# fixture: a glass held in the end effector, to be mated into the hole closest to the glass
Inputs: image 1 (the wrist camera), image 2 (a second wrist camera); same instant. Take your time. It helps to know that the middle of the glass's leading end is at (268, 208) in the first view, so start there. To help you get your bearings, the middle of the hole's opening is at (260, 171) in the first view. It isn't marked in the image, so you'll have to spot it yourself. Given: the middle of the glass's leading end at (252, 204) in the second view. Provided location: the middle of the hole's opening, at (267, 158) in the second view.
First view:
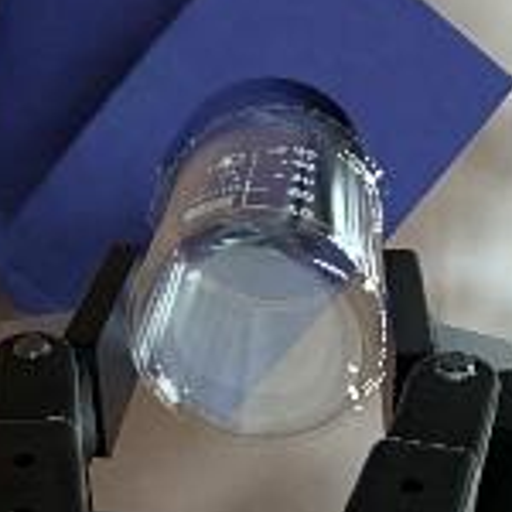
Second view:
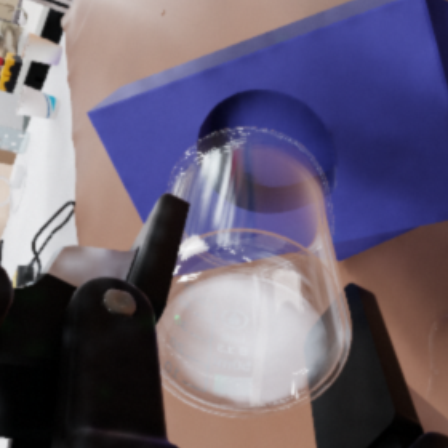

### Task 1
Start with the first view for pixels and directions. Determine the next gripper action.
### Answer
Swing the glass's back end 7° right and 6° toward the top of the picture, pivoting on its leading end. Then push it straight in.
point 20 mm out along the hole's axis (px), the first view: (264, 192)
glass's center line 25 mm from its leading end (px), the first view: (259, 256)
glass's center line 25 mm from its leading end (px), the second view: (251, 251)
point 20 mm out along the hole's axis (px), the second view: (259, 184)
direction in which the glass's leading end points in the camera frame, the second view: [0.08, -0.40, 0.91]
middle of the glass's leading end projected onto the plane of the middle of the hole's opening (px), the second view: (267, 157)
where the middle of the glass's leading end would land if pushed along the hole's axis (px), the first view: (261, 172)
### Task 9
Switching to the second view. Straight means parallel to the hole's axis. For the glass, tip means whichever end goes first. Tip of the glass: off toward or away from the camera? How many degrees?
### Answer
Away, 4°
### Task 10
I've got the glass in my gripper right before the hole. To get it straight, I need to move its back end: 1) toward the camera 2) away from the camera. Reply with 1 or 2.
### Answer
2
